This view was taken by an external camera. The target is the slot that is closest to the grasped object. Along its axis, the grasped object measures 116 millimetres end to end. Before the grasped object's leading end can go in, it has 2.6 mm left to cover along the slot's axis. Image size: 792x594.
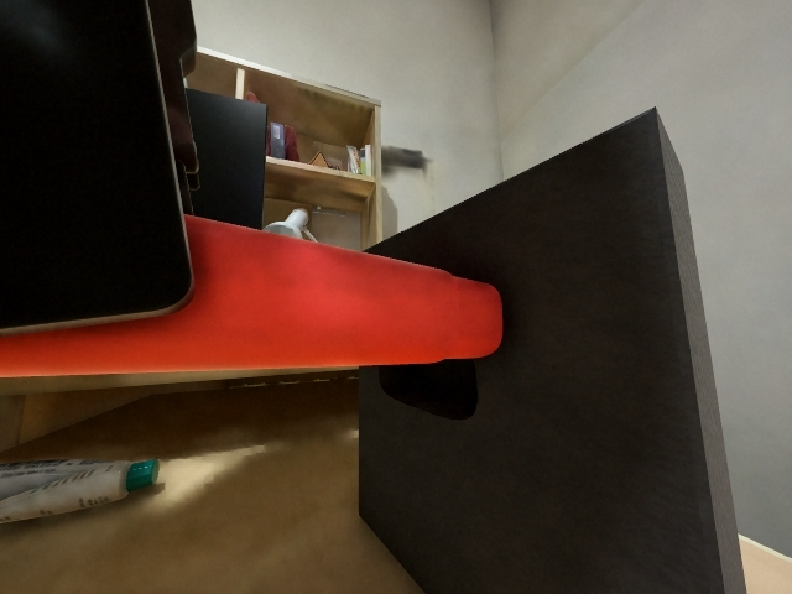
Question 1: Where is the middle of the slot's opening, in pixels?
x=416, y=373
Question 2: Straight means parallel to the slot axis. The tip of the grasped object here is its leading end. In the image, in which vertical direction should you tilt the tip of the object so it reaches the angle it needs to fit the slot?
Up
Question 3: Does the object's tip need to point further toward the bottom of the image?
No
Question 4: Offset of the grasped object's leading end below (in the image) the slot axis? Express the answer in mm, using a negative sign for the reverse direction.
-14
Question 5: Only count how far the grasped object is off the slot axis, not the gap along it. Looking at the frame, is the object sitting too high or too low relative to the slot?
Too high
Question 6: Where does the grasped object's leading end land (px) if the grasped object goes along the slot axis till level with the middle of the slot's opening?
x=443, y=320
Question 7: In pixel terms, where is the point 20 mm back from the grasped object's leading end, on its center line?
x=369, y=315
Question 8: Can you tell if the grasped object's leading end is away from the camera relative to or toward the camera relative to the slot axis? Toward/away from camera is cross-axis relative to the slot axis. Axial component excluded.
Toward
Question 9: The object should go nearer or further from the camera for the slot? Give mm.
Further, 13 mm.
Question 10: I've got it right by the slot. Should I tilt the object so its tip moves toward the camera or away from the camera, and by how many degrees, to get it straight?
Tip away from the camera, 2.9°
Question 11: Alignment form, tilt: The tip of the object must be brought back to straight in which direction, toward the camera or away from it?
The tip must be brought back 2.9° away from the camera.
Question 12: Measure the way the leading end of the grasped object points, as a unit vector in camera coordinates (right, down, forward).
[0.84, 0.11, 0.54]
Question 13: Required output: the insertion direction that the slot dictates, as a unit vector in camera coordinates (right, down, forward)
[0.80, 0.05, 0.59]
